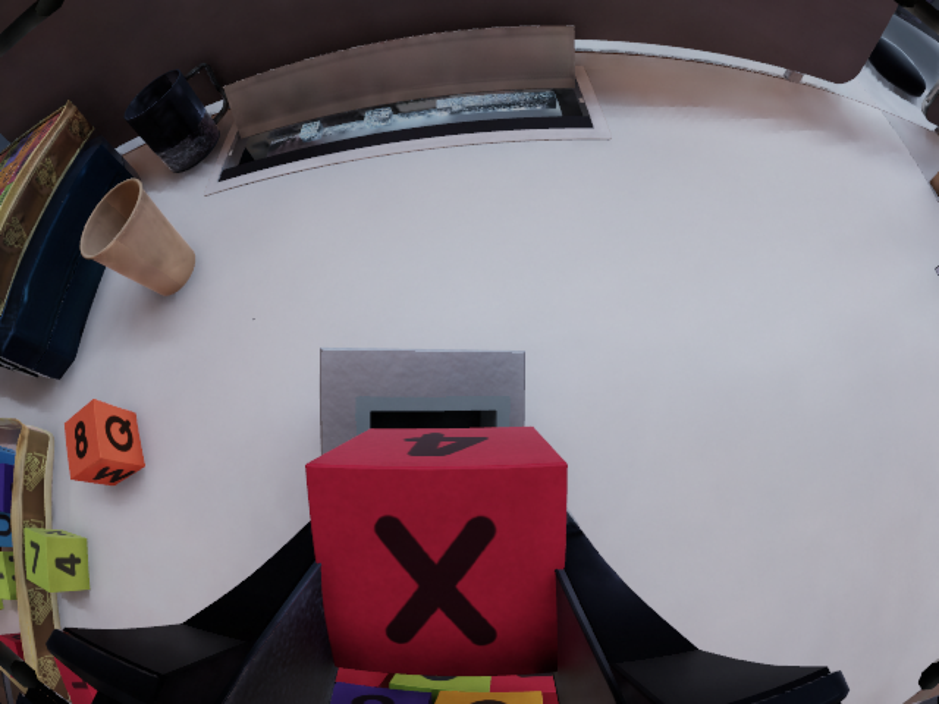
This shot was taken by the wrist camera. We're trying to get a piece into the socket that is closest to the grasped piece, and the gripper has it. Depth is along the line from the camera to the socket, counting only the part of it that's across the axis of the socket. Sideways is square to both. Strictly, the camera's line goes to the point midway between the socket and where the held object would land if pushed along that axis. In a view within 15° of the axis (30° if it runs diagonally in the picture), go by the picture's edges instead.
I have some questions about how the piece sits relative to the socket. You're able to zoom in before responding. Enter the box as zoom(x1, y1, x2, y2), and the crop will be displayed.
zoom(280, 280, 610, 610)
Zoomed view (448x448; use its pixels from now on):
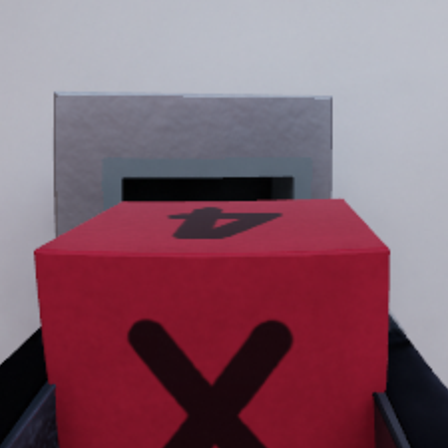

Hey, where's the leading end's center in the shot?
(234, 308)

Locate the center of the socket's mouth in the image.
(210, 262)

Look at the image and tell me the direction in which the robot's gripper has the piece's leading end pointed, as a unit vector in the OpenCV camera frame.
[0.02, 0.04, 1.00]

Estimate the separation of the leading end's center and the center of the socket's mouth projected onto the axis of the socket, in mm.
41.6 mm

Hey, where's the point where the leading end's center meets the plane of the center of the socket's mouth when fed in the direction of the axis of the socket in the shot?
(207, 263)

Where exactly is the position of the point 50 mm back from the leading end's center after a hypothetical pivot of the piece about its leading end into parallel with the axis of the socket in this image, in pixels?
(299, 412)

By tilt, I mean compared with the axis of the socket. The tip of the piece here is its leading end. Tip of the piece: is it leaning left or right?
Right.

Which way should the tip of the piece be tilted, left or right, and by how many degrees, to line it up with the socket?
Left, 12.6 degrees

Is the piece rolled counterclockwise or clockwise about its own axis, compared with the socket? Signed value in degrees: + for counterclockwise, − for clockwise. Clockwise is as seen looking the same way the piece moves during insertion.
+1.8

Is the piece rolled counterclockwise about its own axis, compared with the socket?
Yes

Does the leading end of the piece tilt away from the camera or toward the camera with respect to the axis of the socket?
Away

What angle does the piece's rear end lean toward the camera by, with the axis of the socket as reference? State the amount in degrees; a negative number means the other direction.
+7.1

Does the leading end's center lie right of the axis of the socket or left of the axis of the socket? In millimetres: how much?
Left, 0.7 mm
